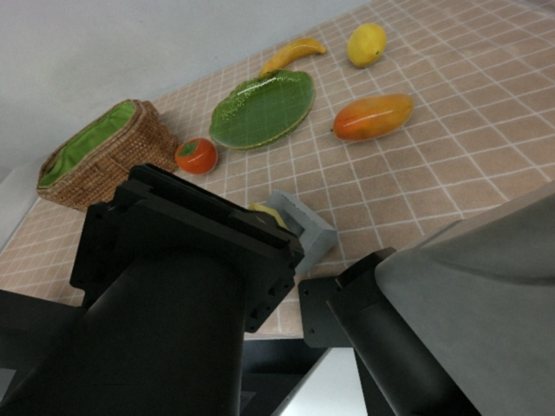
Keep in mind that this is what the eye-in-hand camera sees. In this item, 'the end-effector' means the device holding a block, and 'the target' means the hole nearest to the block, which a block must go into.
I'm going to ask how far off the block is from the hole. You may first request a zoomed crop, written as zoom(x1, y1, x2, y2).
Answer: zoom(230, 180, 330, 280)
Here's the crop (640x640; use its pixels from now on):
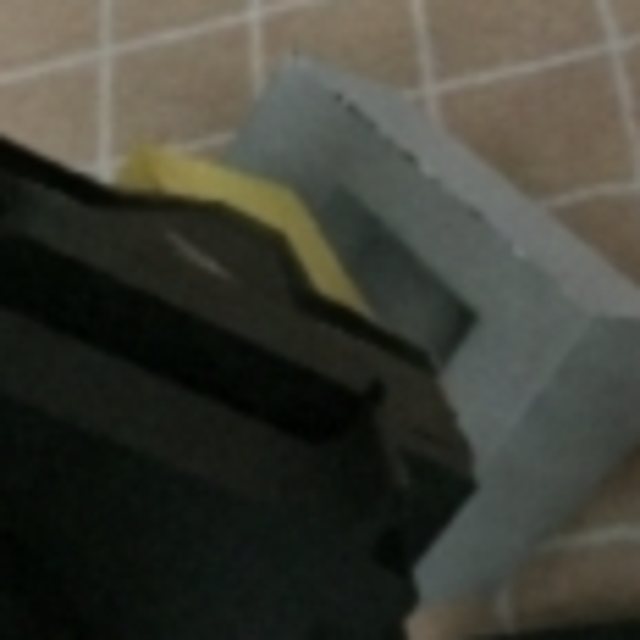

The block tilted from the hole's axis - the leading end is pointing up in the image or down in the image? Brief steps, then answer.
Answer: Leading end at [276, 324]
10 mm back along its center line: [232, 311]
If it were straight, that would be at [238, 322]
The difference has a component of 10.1 px up in the image
At about 5.99 px/mm, that's 10.1 / 5.99 = 1.7 mm
Its rear end leans asin(1.7 / 10) = 10° that way, so its leading end points down in the image
Final answer: down

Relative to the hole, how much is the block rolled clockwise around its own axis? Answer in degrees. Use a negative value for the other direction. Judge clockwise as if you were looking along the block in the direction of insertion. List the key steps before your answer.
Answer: Across its leading end, its midline runs from [223, 397] to [332, 247]
Matched to the hole, that would run from [225, 401] to [330, 243]
So it's rolled about 3° clockwise
Final answer: +3

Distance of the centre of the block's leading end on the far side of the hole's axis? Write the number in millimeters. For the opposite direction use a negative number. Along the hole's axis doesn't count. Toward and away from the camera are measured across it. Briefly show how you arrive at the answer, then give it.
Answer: Leading end at [276, 324], hole at [349, 331]
Gap along the axis ≈ 13.2 mm
Pushed straight in, it lands at [321, 326]
Its miss has a component of 27.4 px away from the camera
Scale that way ≈ 4.38 px/mm
Offset = 27.4 / 4.38 = 6.3 mm
Final answer: +6.3

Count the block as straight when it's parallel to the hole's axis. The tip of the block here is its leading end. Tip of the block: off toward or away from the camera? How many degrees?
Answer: Toward, 11°

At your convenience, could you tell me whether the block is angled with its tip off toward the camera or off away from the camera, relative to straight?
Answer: Toward

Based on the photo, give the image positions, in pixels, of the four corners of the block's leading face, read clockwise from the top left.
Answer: [292, 187], [378, 314], [258, 471], [192, 331]

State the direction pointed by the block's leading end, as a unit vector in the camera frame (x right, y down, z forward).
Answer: [0.74, 0.29, 0.61]

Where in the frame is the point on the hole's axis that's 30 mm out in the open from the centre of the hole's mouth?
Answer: [239, 326]
